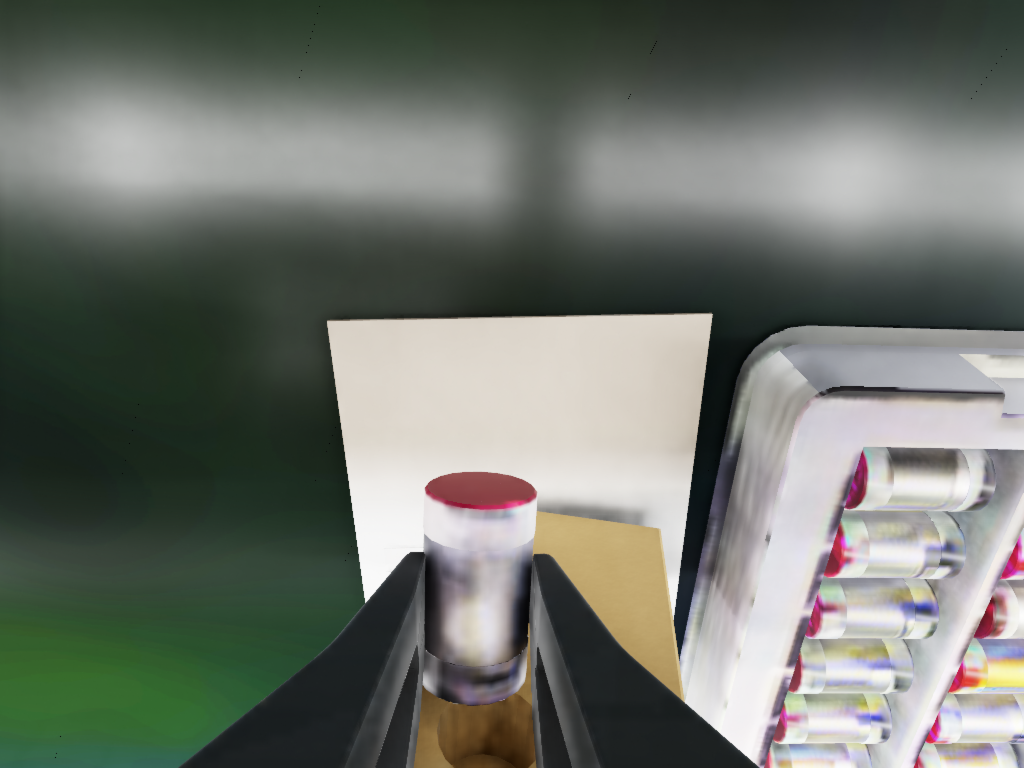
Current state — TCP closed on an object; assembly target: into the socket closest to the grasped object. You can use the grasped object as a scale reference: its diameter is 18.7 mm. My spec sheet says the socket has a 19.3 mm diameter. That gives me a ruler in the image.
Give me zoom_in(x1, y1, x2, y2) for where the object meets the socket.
zoom_in(170, 278, 660, 768)
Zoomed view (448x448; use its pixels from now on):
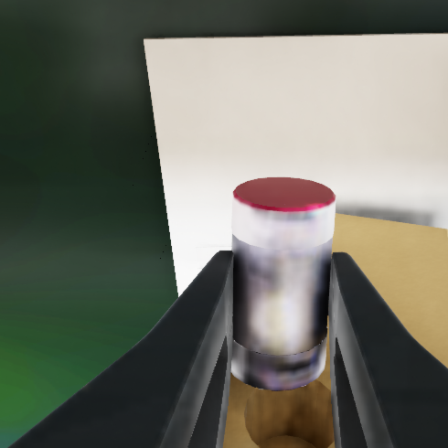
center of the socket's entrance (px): (292, 413)
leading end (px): (276, 361)
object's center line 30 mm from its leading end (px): (283, 211)
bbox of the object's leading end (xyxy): [226, 334, 325, 393]
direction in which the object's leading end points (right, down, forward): [-0.05, 0.99, 0.16]
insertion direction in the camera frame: [-0.08, 0.90, 0.43]
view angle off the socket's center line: 37 deg
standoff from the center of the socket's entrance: 14.3 mm
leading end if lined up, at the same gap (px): (297, 363)
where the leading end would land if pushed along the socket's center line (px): (272, 412)

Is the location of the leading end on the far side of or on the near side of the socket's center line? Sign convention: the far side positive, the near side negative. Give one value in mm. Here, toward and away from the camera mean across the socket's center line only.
0.0

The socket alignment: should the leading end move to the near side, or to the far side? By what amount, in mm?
0.0 mm

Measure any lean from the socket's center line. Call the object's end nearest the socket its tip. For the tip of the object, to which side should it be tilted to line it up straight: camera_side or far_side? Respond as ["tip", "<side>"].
["tip", "far_side"]

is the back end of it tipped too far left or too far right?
left
